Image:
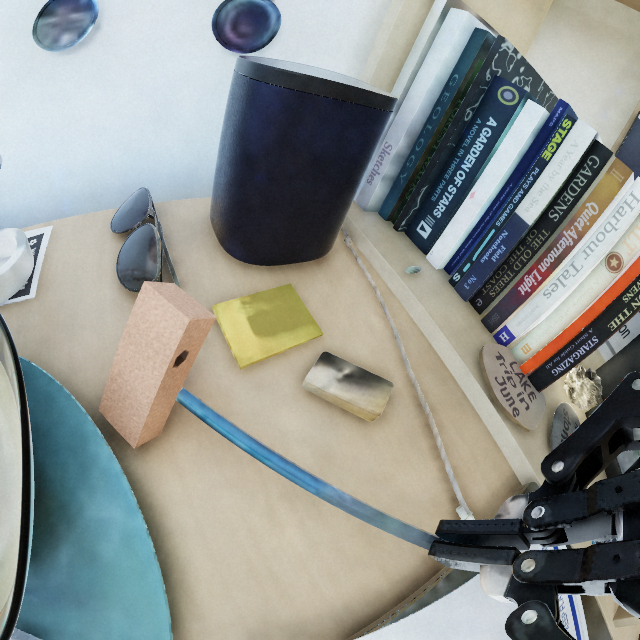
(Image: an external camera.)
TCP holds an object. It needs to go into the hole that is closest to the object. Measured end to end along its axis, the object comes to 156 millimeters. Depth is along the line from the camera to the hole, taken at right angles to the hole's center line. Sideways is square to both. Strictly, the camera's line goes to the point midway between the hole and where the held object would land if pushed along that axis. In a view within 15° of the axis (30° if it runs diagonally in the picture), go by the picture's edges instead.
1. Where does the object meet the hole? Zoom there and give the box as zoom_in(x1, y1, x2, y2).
zoom_in(120, 310, 230, 420)
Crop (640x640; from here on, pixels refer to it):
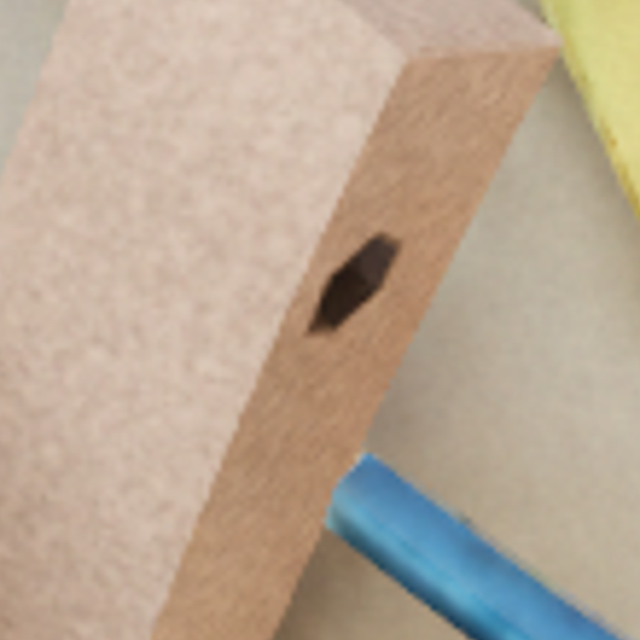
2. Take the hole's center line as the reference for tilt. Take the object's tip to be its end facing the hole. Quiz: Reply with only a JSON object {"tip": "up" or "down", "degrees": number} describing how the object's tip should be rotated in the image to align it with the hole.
{"tip": "up", "degrees": 3}
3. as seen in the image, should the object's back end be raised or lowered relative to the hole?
it should be lowered.
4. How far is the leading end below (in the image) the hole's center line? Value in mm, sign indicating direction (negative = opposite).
12.2
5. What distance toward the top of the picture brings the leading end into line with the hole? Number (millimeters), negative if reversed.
12.2
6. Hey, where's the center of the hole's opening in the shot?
(355, 283)
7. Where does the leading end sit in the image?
(353, 485)
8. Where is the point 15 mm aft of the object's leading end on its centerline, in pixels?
(497, 596)
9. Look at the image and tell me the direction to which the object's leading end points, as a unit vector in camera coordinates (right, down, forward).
[-0.86, -0.48, 0.19]
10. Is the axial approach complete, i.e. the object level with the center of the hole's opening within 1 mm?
No
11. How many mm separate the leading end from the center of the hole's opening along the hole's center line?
9.1 mm
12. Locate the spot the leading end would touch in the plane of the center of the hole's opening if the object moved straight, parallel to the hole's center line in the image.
(273, 413)
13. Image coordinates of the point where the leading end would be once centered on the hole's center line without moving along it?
(437, 353)
